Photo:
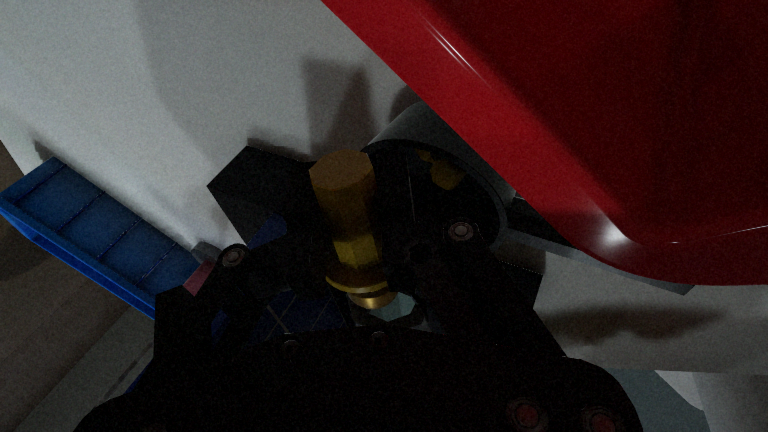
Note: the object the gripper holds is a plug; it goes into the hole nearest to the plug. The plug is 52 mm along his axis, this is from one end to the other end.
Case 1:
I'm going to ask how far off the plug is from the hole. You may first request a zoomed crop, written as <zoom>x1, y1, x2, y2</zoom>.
<zoom>270, 130, 500, 360</zoom>
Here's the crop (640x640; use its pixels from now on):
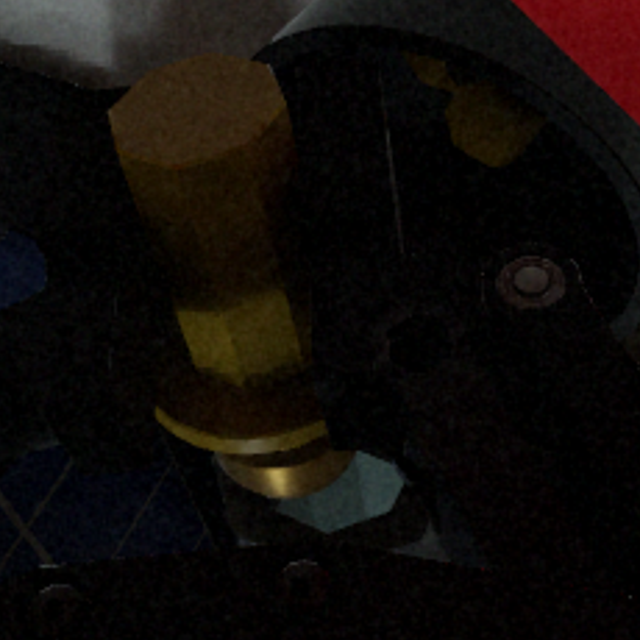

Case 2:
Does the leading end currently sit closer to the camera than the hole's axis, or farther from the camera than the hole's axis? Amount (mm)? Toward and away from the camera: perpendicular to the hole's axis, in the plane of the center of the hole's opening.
Closer, 0.4 mm

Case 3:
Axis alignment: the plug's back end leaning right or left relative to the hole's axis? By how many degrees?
Left, 0.6°

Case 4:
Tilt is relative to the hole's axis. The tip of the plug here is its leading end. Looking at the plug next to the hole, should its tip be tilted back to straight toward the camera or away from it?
Its tip should be tilted back away from the camera.
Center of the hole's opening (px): (332, 449)
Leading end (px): (294, 446)
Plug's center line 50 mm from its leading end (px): (200, 123)
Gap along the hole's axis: 3.9 mm
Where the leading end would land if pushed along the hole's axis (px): (298, 461)
